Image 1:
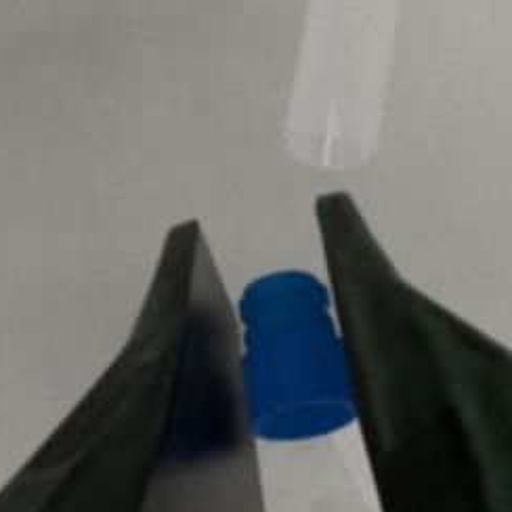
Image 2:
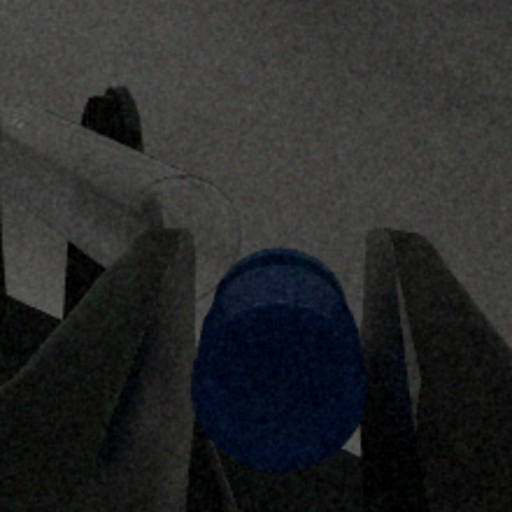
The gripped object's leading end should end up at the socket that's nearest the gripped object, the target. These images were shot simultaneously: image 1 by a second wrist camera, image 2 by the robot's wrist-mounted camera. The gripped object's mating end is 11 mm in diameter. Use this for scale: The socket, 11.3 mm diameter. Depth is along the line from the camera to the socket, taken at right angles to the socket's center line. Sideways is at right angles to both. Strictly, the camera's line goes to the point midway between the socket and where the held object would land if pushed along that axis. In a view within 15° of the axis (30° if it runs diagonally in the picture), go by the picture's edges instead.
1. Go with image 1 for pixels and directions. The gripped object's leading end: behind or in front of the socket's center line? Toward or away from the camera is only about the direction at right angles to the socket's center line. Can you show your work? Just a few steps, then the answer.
Image 1: leading end at (281, 288), socket at (328, 151)
Image 2: leading end at (279, 305), socket at (179, 240)
Let g be the gap along the axis, d the offset away from image 1's camera, and s the offset to the right in image 1
s ≈ -2.9 mm
In image 1 it looks 17.2 mm out along the axis: 0.94 g + 0.35 d = 17.2
In image 2 it looks 0.5 mm across the axis (down is positive): -0.95 d + 0.32 s = 0.5
Solving: g = 18.9 mm, d = -1.5 mm
So: in front

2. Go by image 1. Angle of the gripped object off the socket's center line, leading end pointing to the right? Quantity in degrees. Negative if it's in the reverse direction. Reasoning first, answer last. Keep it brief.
Leading end at (281, 288)
10 mm back along its center line: (295, 365)
If it were straight, that would be at (266, 370)
The difference has a component of 27.3 px to the right
At about 8.58 px/mm, that's 27.3 / 8.58 = 3.2 mm
Its rear end leans asin(3.2 / 10) = 19° that way, so its leading end points to the left
So: -19

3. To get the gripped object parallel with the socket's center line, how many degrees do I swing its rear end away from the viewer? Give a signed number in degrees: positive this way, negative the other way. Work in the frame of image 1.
13

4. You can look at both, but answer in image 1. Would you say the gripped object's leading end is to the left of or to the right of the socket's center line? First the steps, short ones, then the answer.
Leading end at (281, 288), socket at (328, 151)
Gap along the axis ≈ 19.0 mm
Pushed straight in, it lands at (306, 143)
Its miss has a component of 23.1 px to the left
Scale that way ≈ 7.91 px/mm
Offset = 23.1 / 7.91 = 2.9 mm
So: left
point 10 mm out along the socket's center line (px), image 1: (316, 226)
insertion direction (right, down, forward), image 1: [0.17, -0.93, 0.32]
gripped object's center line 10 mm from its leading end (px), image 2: (279, 353)
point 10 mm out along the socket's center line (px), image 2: (215, 261)
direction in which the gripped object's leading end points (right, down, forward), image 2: [0.02, -0.16, 0.99]
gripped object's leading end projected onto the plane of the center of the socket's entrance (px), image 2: (205, 261)
